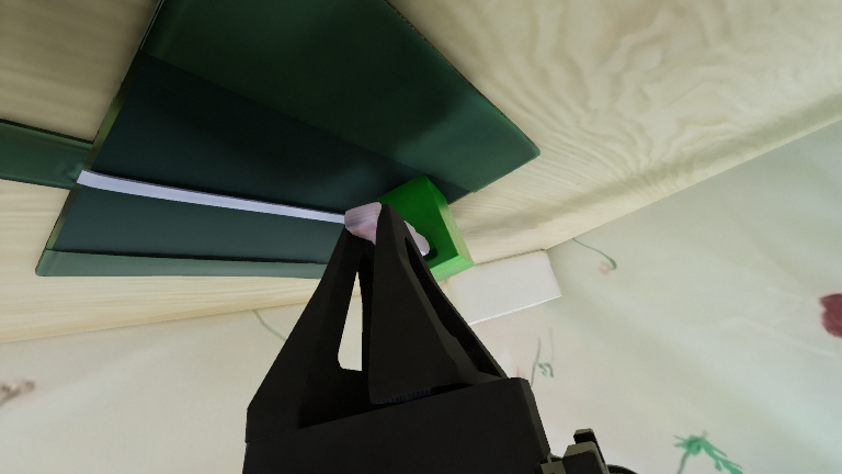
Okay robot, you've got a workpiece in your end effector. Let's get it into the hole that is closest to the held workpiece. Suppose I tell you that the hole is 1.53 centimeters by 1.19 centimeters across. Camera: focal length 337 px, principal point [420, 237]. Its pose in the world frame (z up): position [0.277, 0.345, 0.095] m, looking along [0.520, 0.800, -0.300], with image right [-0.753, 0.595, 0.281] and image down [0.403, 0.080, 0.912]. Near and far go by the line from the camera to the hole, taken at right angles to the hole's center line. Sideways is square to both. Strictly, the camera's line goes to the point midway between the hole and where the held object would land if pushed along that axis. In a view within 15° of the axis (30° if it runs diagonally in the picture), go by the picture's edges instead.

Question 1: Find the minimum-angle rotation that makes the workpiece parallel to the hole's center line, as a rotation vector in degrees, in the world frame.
[-3, 1, 0]
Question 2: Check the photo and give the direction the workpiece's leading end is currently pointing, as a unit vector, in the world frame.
[0.31, 0.95, 0.05]
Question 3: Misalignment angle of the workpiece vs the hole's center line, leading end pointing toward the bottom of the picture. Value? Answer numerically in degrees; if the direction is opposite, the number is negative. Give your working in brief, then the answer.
Leading end at [418, 249]
50 mm back along its center line: [375, 224]
If it were straight, that would be at [376, 229]
The difference has a component of 4.5 px toward the top of the picture
At about 2.42 px/mm, that's 4.5 / 2.42 = 1.9 mm
Its rear end leans asin(1.9 / 50) = 2° that way, so its leading end points toward the bottom of the picture
So: 2
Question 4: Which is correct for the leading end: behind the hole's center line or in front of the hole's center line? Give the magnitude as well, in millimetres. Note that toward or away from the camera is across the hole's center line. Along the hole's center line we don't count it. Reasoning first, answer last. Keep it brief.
Leading end at [418, 249], hole at [423, 252]
Gap along the axis ≈ 2.4 mm
Pushed straight in, it lands at [419, 250]
Its miss has a component of 3.7 px away from the viewer
Scale that way ≈ 1.67 px/mm
Offset = 3.7 / 1.67 = 2.2 mm
So: 2.2 mm behind
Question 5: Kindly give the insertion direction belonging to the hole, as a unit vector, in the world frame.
[0.30, 0.95, 0.00]
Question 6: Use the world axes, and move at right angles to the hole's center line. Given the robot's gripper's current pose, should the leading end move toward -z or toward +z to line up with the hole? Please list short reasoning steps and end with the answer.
Move toward the bottom of the picture ≈ 0.1 mm, along [0.66, -0.21, 0.72]
Move away from the viewer ≈ -2.2 mm, along [0.68, -0.22, -0.70]
z: 0.1 × 0.72 + -2.2 × -0.7 = 1.6 mm
So: +z
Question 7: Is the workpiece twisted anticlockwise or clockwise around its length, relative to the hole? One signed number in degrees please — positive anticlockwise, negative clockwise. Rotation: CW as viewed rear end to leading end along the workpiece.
-13
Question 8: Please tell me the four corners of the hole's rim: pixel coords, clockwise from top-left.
[407, 248], [431, 236], [439, 255], [414, 267]
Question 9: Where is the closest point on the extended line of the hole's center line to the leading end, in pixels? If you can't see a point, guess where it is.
[421, 251]
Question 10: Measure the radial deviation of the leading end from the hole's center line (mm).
2.2
